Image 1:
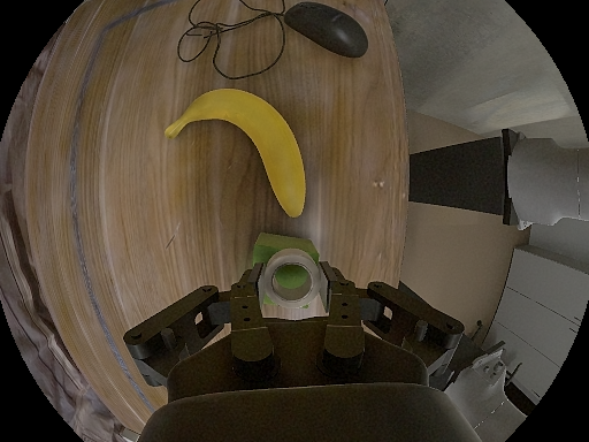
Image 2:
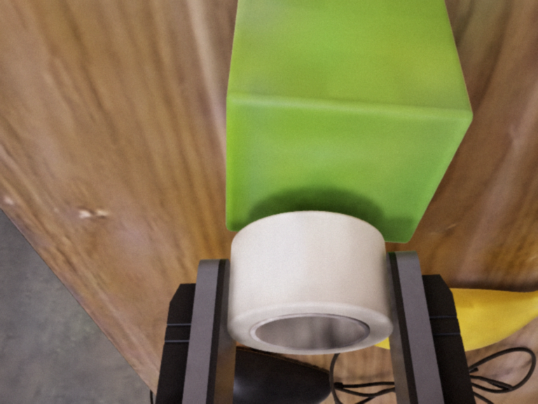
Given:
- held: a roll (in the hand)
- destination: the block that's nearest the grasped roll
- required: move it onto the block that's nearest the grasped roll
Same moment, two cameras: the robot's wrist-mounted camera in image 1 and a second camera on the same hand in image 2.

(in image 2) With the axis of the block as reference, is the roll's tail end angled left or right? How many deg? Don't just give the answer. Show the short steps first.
Leading end at (307, 247)
20 mm back along its center line: (309, 321)
If it were straight, that would be at (307, 318)
The difference has a component of 1.4 px right
At about 4.15 px/mm, that's 1.4 / 4.15 = 0.3 mm
Its tail end leans asin(0.3 / 20) = 1° that way, so its leading end points left
Answer: Right, 1 degree
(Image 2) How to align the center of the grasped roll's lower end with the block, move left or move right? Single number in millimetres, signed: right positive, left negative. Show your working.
Leading end at (307, 247), block at (332, 183)
Gap along the axis ≈ 11.9 mm
Pushed straight on, it lands at (307, 209)
Its miss has a component of 25.7 px left
Scale that way ≈ 3.79 px/mm
Offset = 25.7 / 3.79 = 6.8 mm
Answer: 6.8
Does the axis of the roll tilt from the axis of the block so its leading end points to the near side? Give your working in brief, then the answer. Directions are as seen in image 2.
If it were straight, the roll would be seen about 59° from end-on
It's seen about 64° from end-on
Its tail end leans 64 - 59 = 5° to the far side, so its leading end points to the near side
Answer: Yes
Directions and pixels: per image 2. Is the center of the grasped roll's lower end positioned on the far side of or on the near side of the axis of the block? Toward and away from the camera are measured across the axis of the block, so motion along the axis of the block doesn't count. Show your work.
Image 2: leading end at (307, 247), block at (332, 183)
Image 1: leading end at (291, 272), block at (282, 279)
Let g be the gap along the axis, d the offset away from image 2's camera, and s the offset to the right in image 2
s ≈ -6.8 mm
In image 2 it looks 16.2 mm out along the axis: 0.79 g + 0.61 d + 0.02 s = 16.2
In image 1 it looks -5.2 mm out along the axis: 0.42 g - 0.91 d = -5.2
Solving: g = 12.0 mm, d = 11.2 mm
Answer: Far side
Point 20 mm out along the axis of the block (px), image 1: (282, 290)
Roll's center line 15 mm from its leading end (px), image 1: (291, 279)
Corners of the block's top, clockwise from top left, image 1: (254, 244), (320, 254), (308, 309), (247, 301)
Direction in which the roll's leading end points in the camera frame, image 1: [-0.04, -0.05, 1.00]
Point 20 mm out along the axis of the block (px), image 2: (335, 251)
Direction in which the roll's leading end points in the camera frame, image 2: [0.01, -0.86, 0.50]
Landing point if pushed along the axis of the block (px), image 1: (290, 267)
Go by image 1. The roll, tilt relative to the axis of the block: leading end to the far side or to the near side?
Far side
